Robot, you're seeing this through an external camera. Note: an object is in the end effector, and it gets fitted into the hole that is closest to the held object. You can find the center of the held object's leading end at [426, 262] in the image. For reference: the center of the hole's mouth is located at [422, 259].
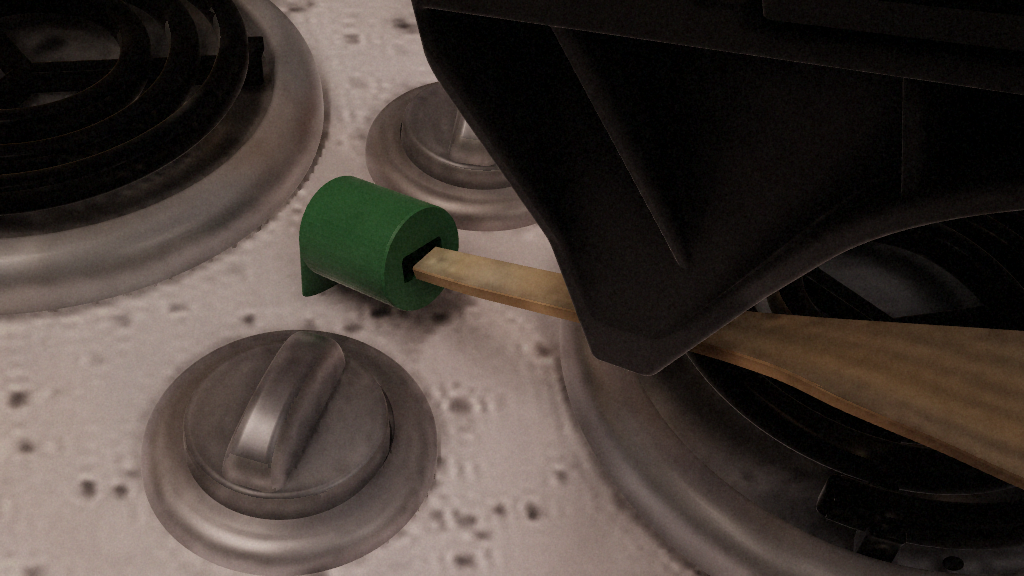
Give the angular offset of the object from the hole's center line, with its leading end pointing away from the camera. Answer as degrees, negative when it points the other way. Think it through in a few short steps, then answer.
If it were straight, the object would be seen about 52° from end-on
It's seen about 46° from end-on
Its tail end leans 52 - 46 = 6° nearer to the camera, so its leading end points further from the camera
=> 6
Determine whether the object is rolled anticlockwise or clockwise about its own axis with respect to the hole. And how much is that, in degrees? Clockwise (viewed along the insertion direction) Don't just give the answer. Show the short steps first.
Across its leading end, its midline runs from [413, 273] to [438, 251]
Matched to the hole, that would run from [412, 270] to [439, 253]
So it's rolled about 10° anticlockwise
=> anticlockwise, 10°
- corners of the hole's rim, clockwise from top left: [401, 259], [440, 234], [443, 259], [404, 284]
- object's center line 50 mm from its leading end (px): [634, 311]
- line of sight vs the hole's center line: 51°
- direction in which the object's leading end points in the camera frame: [-0.75, -0.18, 0.64]
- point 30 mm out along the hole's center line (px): [542, 306]
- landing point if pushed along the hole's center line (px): [421, 260]
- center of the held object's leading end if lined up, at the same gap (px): [427, 261]
